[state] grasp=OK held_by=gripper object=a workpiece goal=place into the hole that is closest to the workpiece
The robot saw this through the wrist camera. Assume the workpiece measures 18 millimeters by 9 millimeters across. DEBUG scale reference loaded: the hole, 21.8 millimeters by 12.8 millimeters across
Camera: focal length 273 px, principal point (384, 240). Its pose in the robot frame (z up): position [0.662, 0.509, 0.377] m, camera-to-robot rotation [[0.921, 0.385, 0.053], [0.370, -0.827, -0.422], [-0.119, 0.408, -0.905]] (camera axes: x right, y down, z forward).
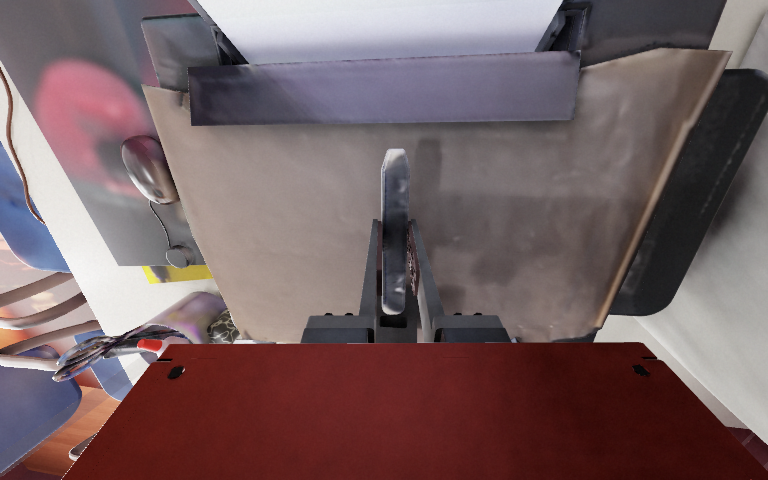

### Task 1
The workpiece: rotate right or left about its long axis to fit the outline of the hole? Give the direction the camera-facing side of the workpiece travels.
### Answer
left

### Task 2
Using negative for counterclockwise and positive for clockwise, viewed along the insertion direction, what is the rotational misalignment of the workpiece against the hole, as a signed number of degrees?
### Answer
-8°

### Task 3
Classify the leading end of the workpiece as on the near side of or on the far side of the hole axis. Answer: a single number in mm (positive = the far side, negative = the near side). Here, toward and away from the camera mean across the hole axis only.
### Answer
8.4

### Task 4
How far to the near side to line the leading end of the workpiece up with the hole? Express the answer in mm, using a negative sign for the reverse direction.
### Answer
8.4

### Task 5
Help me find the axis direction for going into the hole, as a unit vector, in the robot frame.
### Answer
[0.39, -0.92, 0.00]

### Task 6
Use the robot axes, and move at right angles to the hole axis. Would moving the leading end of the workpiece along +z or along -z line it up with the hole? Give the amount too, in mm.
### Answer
+z, 8.4 mm

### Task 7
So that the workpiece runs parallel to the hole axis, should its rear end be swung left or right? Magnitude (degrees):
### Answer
left, 1°

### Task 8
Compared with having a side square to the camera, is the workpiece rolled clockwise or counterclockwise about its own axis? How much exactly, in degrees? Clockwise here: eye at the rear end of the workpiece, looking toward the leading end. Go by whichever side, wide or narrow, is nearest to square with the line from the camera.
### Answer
counterclockwise, 4°

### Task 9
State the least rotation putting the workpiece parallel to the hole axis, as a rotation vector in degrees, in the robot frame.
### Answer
[0, 0, 1]
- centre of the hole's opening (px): (393, 321)
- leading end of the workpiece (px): (393, 311)
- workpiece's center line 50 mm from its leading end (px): (394, 256)
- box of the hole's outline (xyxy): [378, 315, 407, 328]
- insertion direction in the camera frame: [0.01, 0.91, 0.41]
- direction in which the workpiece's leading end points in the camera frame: [0.00, 0.91, 0.41]
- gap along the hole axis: 2.6 mm
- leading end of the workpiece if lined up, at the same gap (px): (393, 319)
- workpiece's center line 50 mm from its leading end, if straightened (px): (392, 256)
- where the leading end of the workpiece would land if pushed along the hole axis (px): (393, 314)
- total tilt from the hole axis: 1°
